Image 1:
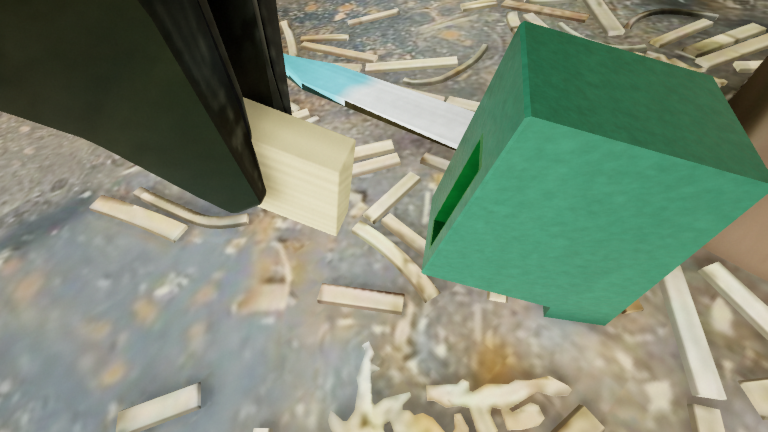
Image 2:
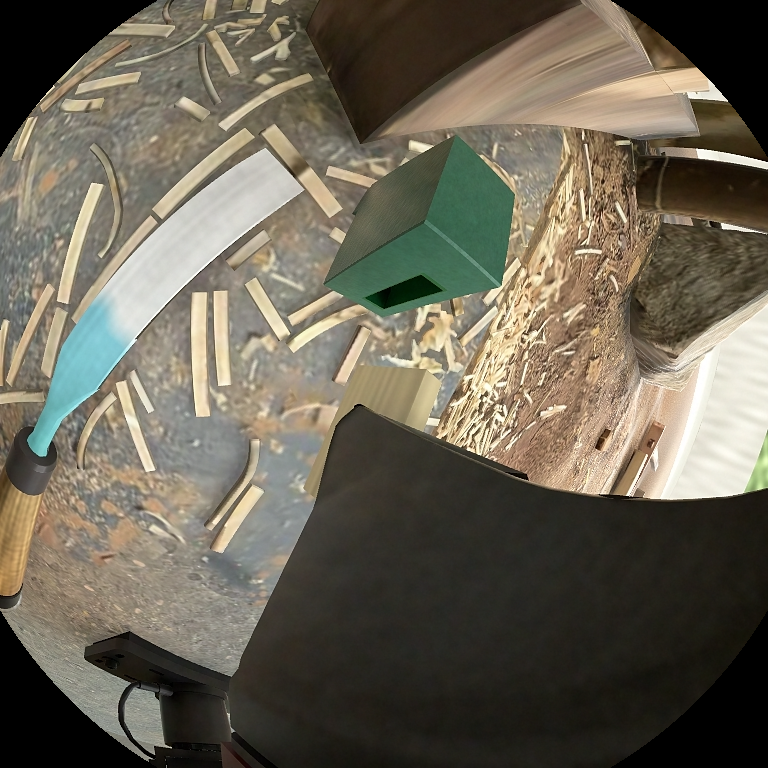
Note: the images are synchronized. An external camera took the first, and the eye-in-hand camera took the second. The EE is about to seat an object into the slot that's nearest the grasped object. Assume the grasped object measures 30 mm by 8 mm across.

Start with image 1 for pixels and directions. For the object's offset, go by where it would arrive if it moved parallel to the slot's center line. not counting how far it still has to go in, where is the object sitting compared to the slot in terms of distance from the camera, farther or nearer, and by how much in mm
nearer, 4.9 mm
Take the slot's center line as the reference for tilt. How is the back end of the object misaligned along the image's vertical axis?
Tilted up
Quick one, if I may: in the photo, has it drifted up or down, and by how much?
Down, 5.4 mm
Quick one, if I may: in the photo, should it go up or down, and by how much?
Up, 5.4 mm
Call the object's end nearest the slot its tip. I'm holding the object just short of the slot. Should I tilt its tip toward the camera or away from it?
Away from the camera.
